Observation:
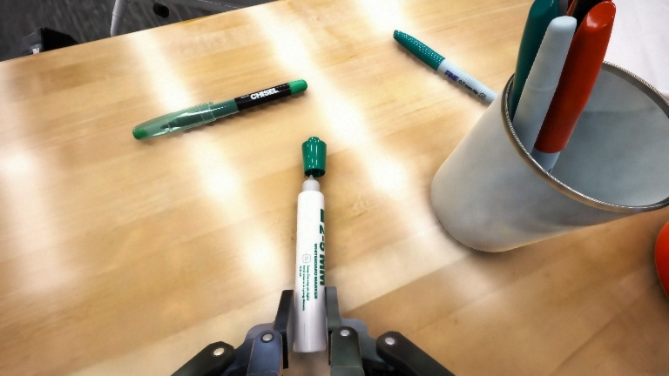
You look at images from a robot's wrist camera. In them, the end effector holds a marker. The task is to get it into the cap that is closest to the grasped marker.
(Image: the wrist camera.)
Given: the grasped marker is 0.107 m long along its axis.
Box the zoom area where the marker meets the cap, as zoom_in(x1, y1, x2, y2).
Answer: zoom_in(240, 150, 340, 250)
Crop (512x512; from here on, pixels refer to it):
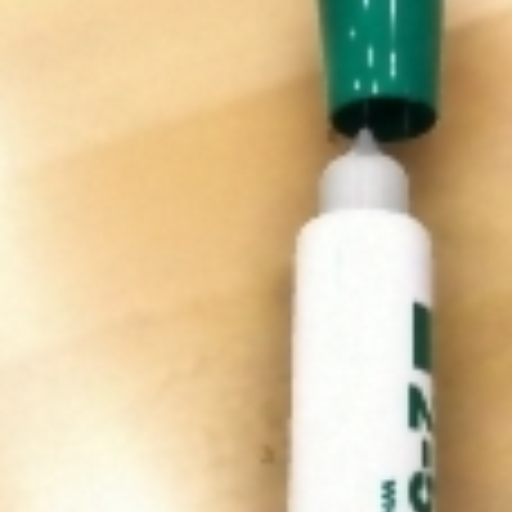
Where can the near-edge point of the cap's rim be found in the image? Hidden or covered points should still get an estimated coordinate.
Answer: [383, 97]
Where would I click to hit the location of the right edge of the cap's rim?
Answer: [434, 119]
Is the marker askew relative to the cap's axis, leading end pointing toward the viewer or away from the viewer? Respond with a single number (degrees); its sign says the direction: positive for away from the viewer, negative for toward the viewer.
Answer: 1
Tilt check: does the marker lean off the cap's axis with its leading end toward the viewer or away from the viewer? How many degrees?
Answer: 1° away
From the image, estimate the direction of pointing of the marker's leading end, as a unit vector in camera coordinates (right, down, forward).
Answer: [-0.03, -0.92, 0.40]
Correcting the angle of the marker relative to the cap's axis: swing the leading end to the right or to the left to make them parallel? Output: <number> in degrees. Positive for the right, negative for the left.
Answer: -1
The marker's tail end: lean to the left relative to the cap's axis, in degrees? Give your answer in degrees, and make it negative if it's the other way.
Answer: 1
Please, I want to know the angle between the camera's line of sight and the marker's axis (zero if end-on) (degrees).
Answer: 64
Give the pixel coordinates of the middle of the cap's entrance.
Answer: [383, 120]
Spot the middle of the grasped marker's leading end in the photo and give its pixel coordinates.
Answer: [364, 129]
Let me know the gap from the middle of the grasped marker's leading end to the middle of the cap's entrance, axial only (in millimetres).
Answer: 1
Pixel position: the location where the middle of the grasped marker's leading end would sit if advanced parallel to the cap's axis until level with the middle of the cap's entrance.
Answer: [364, 125]
